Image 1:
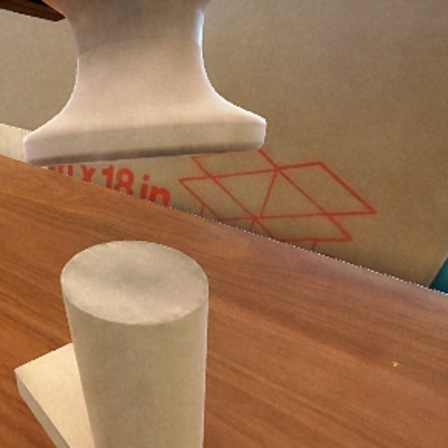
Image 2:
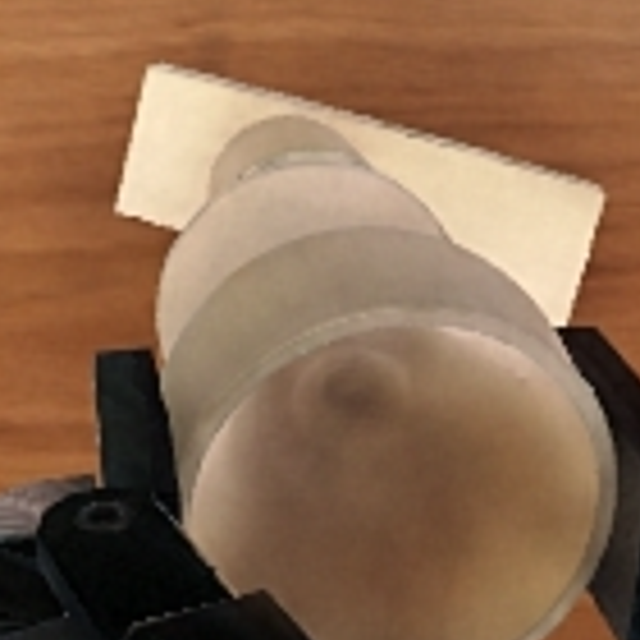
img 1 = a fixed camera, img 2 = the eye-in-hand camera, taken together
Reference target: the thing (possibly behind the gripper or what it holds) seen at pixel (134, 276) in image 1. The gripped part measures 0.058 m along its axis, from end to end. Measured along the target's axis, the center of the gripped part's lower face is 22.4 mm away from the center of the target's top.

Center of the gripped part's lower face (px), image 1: (141, 159)
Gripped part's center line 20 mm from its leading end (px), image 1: (137, 22)
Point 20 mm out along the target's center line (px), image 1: (140, 181)
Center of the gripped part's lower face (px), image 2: (309, 304)
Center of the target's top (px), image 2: (311, 254)
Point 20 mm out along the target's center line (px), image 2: (295, 277)
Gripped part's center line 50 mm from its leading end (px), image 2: (384, 485)
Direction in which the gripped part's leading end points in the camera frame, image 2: [-0.03, -0.47, 0.88]
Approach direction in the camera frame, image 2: [0.24, -0.29, 0.93]
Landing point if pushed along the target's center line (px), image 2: (325, 276)
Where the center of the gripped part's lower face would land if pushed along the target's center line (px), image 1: (135, 266)

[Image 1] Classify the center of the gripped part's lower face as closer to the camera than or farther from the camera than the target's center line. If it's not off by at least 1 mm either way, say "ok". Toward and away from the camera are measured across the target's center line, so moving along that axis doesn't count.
Farther

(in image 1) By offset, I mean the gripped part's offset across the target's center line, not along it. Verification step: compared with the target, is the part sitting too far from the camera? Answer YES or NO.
YES

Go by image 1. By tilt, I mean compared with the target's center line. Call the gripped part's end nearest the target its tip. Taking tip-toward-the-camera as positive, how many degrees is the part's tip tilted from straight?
18 degrees

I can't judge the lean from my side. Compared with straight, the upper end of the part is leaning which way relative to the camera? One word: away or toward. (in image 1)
away

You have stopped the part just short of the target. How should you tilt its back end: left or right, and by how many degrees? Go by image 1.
Right, 6°

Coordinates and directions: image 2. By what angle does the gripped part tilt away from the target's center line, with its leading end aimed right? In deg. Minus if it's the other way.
-16

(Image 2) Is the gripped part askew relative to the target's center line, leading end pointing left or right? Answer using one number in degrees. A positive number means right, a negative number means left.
-16
